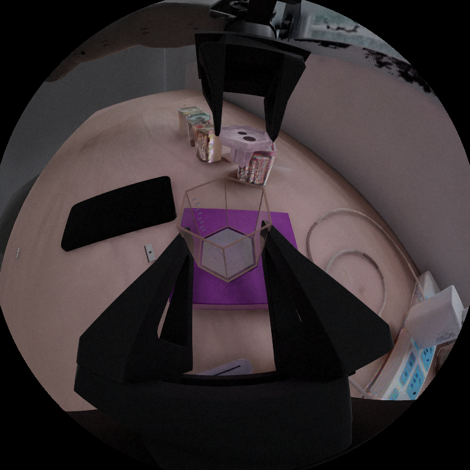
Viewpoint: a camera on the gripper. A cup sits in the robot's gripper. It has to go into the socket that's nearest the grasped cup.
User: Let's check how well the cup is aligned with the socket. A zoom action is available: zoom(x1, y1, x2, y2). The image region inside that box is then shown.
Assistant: zoom(190, 170, 350, 330)
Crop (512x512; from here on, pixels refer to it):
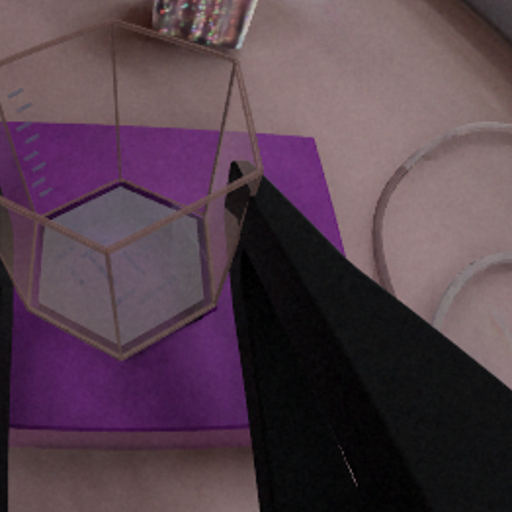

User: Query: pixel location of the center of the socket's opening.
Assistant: (125, 261)

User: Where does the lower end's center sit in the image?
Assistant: (120, 262)

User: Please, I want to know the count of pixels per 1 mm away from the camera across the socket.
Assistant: 3.9

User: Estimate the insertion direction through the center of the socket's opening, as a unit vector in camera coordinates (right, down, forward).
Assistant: [-0.10, 0.57, 0.81]

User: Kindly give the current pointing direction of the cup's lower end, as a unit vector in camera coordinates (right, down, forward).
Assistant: [0.00, 0.58, 0.81]

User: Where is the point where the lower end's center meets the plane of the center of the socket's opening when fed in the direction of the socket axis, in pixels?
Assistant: (119, 276)

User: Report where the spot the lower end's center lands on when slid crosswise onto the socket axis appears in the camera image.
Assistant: (127, 246)

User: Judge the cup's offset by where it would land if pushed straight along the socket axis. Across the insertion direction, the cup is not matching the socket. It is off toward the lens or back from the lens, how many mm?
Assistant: Toward the lens, 4 mm.

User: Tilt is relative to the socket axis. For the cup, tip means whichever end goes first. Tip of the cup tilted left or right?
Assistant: Right

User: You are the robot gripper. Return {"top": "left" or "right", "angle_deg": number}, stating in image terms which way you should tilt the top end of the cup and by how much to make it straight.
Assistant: {"top": "right", "angle_deg": 6}

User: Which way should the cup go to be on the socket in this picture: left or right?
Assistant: right

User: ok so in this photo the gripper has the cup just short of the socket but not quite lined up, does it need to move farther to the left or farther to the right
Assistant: farther to the right
